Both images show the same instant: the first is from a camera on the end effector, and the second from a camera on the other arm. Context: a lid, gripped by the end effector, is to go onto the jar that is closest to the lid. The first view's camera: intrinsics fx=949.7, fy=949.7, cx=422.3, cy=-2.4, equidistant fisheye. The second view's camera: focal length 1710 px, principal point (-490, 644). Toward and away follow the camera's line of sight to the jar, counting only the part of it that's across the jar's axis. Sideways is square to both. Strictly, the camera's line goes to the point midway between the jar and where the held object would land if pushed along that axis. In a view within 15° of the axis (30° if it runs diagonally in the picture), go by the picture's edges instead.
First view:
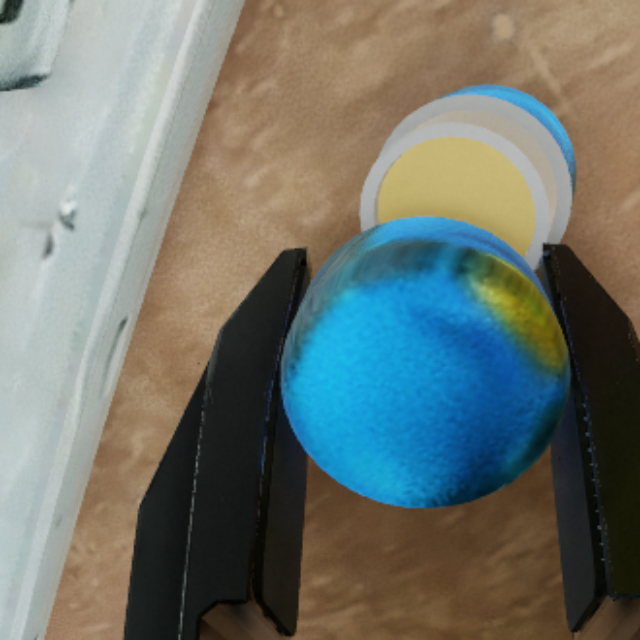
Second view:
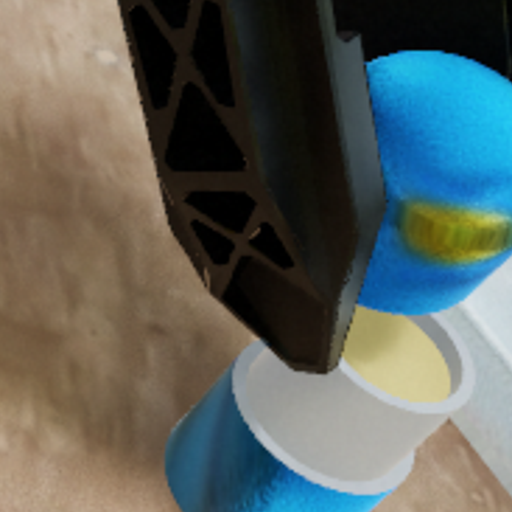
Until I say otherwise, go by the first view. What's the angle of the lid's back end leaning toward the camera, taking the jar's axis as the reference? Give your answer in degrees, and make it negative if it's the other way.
7
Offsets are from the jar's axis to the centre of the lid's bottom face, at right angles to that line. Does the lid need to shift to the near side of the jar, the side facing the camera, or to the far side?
near
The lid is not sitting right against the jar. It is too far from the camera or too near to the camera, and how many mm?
Too far from the camera, by 12.6 mm.
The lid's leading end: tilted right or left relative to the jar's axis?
left
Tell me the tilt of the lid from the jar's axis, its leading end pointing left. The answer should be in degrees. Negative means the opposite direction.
9
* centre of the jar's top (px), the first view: (453, 217)
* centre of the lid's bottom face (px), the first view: (425, 337)
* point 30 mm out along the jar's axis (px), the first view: (408, 275)
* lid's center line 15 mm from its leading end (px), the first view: (425, 378)
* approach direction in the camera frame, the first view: [0.19, 0.01, 0.98]
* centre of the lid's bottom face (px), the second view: (377, 222)
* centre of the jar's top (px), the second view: (393, 342)
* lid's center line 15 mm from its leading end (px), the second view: (438, 156)
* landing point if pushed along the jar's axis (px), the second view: (325, 279)
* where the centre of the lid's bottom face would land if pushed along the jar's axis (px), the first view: (441, 309)
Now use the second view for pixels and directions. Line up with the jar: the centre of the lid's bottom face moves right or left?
right
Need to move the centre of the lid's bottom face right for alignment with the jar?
yes
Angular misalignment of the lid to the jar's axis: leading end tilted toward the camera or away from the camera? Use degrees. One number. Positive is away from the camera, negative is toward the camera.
11
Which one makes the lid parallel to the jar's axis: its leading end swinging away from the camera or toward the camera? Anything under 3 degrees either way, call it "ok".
toward
